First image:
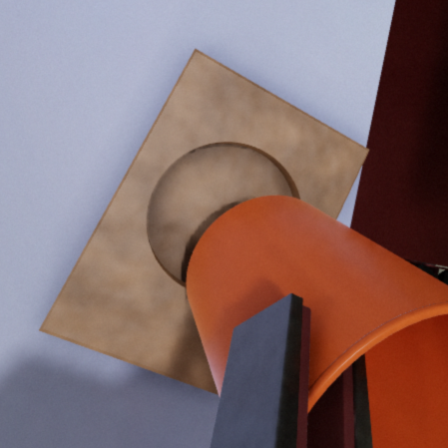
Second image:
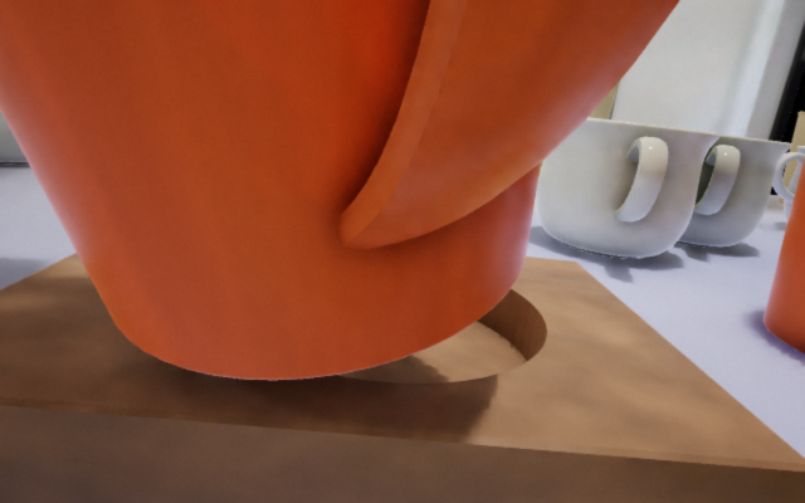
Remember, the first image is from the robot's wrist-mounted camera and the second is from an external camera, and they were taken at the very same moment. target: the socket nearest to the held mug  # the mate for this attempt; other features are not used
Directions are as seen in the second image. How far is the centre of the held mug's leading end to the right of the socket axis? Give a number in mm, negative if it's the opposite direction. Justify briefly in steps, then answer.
Leading end at (324, 238), socket at (384, 298)
Gap along the axis ≈ 18.1 mm
Pushed straight in, it lands at (317, 333)
Its miss has a component of 62.9 px left
Scale that way ≈ 4.96 px/mm
Offset = 62.9 / 4.96 = 12.7 mm
Answer: -12.7

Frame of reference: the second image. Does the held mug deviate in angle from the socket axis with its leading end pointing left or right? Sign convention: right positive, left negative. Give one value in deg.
10

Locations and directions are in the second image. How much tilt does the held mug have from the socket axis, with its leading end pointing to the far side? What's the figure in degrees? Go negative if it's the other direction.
14

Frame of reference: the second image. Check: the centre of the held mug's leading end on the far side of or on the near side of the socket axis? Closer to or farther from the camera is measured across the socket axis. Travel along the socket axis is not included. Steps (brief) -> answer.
Leading end at (324, 238), socket at (384, 298)
Gap along the axis ≈ 18.1 mm
Pushed straight in, it lands at (317, 333)
Its miss has a component of 41.0 px to the near side
Scale that way ≈ 1.99 px/mm
Offset = 41.0 / 1.99 = 20.6 mm
Answer: Near side
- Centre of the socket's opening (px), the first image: (228, 219)
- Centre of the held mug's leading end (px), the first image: (265, 269)
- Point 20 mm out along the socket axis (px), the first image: (236, 223)
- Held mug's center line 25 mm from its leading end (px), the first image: (288, 297)
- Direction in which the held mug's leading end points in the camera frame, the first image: [-0.46, -0.26, 0.85]
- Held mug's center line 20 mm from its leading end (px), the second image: (307, 124)
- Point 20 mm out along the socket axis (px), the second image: (394, 210)
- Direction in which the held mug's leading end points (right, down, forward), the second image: [0.05, 0.86, 0.51]
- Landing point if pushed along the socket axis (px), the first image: (256, 262)

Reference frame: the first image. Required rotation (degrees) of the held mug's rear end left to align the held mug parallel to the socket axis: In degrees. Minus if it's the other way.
8

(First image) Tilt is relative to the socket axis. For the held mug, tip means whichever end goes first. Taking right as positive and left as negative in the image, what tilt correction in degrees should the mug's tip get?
8°
